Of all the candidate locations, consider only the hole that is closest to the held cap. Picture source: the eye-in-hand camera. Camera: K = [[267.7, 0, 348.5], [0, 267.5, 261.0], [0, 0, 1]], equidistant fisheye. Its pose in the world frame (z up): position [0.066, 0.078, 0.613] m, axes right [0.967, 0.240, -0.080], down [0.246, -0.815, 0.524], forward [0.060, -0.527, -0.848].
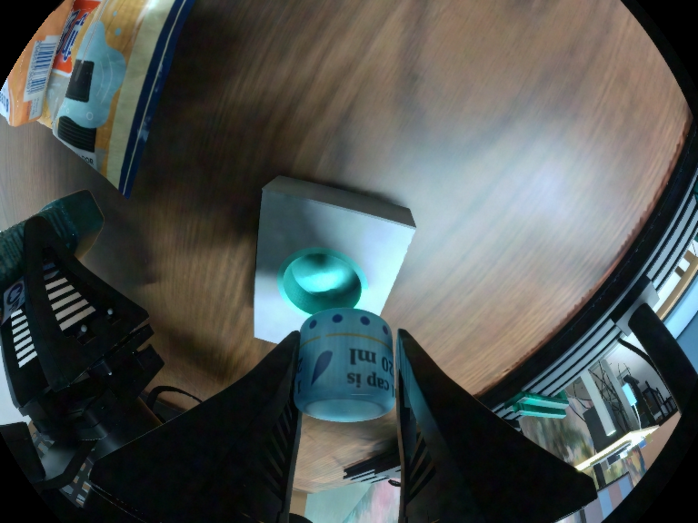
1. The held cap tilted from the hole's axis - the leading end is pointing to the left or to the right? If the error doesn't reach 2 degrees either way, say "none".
left
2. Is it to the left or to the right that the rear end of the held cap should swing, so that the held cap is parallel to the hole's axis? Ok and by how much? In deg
left, 5 degrees
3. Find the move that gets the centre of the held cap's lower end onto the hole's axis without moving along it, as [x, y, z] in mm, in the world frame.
[-13.2, -4.5, 0.0]
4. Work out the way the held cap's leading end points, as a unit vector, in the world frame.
[-0.10, 0.13, -0.99]
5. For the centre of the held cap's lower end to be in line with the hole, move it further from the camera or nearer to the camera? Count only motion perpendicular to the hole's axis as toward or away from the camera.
further
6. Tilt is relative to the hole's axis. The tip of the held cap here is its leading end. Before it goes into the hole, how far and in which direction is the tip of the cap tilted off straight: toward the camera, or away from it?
8° toward the camera
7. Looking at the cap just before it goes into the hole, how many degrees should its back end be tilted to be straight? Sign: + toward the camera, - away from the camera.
+8°
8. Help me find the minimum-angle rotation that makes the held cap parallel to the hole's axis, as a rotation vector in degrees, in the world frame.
[-8, -6, 0]
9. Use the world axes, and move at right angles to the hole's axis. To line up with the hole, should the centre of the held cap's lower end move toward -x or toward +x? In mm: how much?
-x, 13.2 mm
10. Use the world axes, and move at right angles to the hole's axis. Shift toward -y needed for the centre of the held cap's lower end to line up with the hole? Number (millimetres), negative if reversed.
+4.5
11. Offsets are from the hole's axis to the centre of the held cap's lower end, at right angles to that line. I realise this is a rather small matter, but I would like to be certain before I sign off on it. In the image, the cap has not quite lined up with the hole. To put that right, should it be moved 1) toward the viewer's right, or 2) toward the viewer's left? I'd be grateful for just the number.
2
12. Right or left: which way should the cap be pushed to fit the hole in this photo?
It should be pushed to the left.
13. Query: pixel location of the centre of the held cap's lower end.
[345, 334]
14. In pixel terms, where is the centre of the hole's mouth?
[321, 288]
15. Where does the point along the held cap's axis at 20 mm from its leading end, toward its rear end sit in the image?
[344, 383]
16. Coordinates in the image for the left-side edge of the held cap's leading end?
[300, 328]
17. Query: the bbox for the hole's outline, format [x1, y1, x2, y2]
[283, 253, 361, 317]
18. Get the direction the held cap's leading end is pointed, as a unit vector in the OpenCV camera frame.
[0.01, -0.65, 0.76]
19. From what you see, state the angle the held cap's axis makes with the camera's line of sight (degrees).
56 degrees
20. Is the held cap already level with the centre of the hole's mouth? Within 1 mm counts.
no
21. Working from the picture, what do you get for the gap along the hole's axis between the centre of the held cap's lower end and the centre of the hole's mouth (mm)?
29.0 mm
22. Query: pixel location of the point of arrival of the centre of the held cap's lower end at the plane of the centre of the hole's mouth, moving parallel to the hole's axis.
[351, 287]
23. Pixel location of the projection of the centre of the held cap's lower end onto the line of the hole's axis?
[309, 333]
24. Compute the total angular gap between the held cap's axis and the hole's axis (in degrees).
10 degrees
